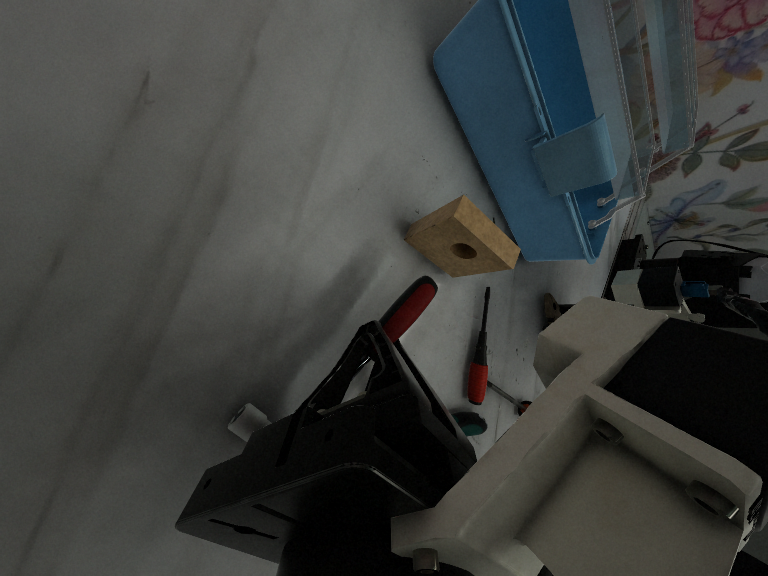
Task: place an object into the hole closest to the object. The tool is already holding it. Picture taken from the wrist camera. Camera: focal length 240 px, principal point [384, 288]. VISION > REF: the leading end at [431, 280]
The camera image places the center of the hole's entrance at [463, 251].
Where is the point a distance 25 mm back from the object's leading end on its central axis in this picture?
[408, 305]
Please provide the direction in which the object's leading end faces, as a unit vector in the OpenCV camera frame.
[0.68, -0.69, 0.24]
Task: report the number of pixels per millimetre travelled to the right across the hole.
1.4
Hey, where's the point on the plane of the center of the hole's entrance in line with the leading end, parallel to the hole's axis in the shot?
[449, 242]
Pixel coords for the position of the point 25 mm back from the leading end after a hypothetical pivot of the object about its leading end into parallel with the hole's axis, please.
[417, 311]
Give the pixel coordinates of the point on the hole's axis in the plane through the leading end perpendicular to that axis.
[446, 289]
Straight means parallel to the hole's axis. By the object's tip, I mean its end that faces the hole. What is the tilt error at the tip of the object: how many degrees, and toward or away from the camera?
2° away from the camera
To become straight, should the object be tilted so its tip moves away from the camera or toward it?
It should be tilted so its tip moves toward the camera.
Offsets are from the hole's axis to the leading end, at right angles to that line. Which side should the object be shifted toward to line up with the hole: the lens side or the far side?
the far side
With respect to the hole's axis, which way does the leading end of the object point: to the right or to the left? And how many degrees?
right, 16°
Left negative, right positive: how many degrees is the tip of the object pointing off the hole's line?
16°
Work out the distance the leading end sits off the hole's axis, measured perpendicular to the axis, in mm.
12.8 mm
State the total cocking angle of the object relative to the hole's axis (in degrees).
17°
